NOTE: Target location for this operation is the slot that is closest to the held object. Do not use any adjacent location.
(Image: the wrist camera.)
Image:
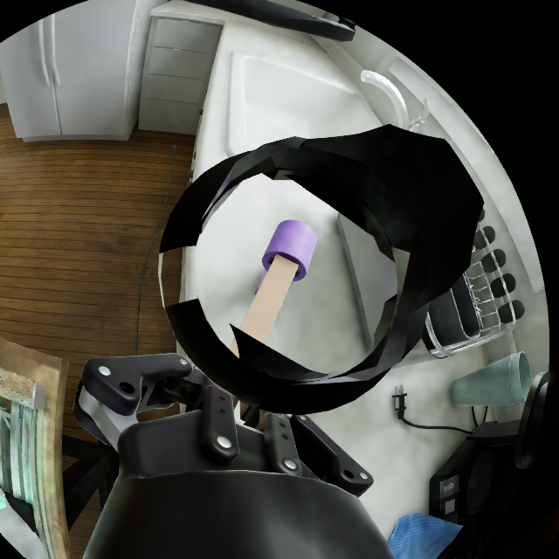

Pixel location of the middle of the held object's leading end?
(287,261)

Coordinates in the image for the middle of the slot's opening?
(283,267)

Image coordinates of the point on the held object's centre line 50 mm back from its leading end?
(265,307)

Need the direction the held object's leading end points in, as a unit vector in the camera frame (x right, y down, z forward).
[0.36, -0.77, 0.53]

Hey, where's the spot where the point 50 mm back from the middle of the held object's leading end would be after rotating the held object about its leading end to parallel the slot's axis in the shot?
(268,308)

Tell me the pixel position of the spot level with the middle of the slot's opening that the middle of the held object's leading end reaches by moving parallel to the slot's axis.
(287,259)

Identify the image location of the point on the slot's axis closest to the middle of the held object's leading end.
(282,269)

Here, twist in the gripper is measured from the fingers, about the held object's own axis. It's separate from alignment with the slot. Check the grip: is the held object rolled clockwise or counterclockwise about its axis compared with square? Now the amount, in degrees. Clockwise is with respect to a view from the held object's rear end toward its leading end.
counterclockwise, 10°

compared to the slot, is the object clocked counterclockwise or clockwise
counterclockwise

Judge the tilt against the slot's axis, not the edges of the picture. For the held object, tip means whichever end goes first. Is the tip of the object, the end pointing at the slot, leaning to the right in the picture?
Yes

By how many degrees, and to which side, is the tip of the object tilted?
3° to the right

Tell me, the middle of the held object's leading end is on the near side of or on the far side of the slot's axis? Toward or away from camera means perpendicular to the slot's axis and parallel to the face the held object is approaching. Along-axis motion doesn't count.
near side

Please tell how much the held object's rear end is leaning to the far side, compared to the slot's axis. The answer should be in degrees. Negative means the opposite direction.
0
